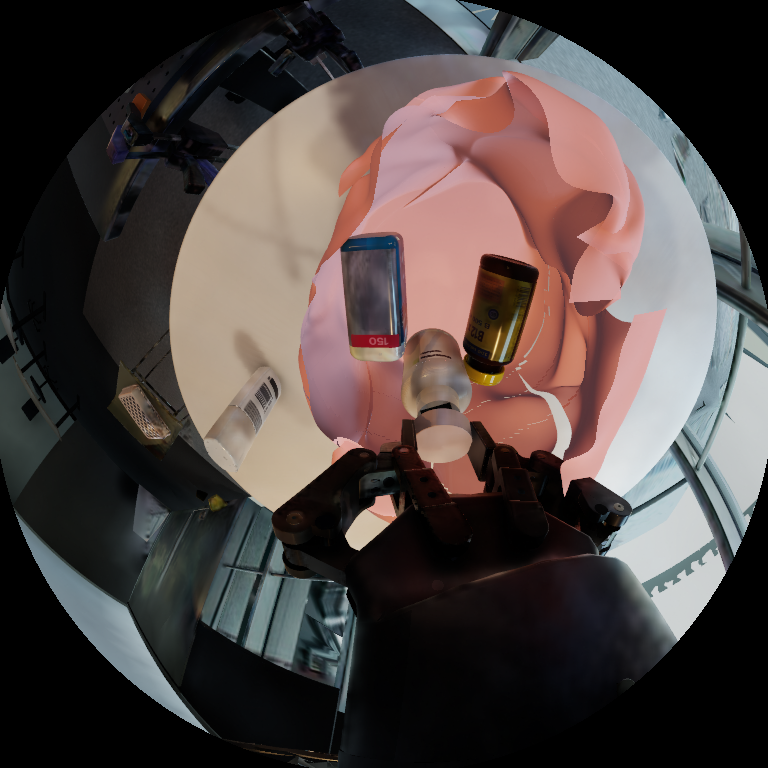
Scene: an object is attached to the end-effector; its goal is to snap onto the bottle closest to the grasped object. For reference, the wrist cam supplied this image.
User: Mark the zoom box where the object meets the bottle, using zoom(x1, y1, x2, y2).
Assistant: zoom(380, 370, 490, 480)
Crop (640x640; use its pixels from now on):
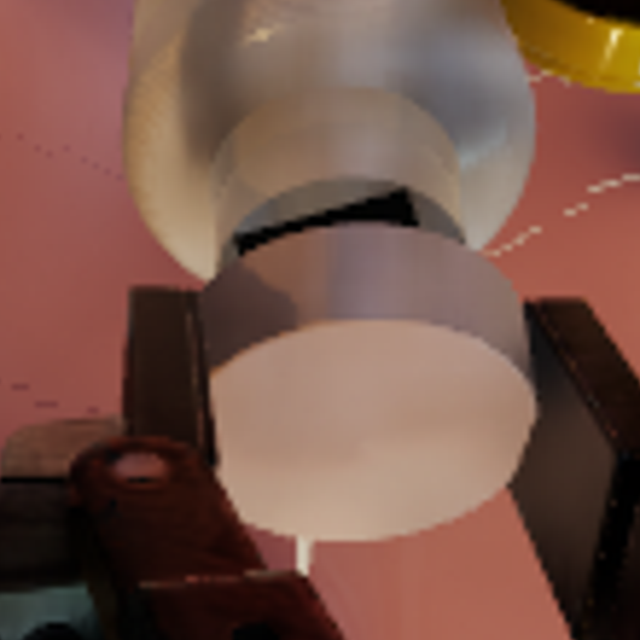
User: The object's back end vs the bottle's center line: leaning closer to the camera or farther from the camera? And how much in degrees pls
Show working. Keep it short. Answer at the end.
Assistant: If it were straight, the object would be seen about 45° from end-on
It's seen about 49° from end-on
Its back end leans 49 - 45 = 4° farther from the camera, so its leading end points closer to the camera
Answer: Farther, 4 degrees
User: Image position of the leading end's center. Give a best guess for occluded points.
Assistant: (351, 348)
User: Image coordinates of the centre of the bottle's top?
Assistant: (343, 277)
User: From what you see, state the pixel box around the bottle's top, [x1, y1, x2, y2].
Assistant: [214, 177, 471, 368]
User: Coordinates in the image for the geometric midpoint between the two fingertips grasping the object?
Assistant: (349, 374)
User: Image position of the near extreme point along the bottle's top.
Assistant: (333, 176)
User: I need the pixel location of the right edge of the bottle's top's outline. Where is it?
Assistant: (471, 262)
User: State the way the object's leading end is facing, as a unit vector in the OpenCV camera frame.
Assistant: [0.09, -0.63, 0.77]
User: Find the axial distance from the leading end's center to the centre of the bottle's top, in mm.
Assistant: 13.9 mm
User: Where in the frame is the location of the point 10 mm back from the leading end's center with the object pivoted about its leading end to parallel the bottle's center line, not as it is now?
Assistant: (358, 414)
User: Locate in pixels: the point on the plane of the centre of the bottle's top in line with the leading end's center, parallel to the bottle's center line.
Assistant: (343, 265)
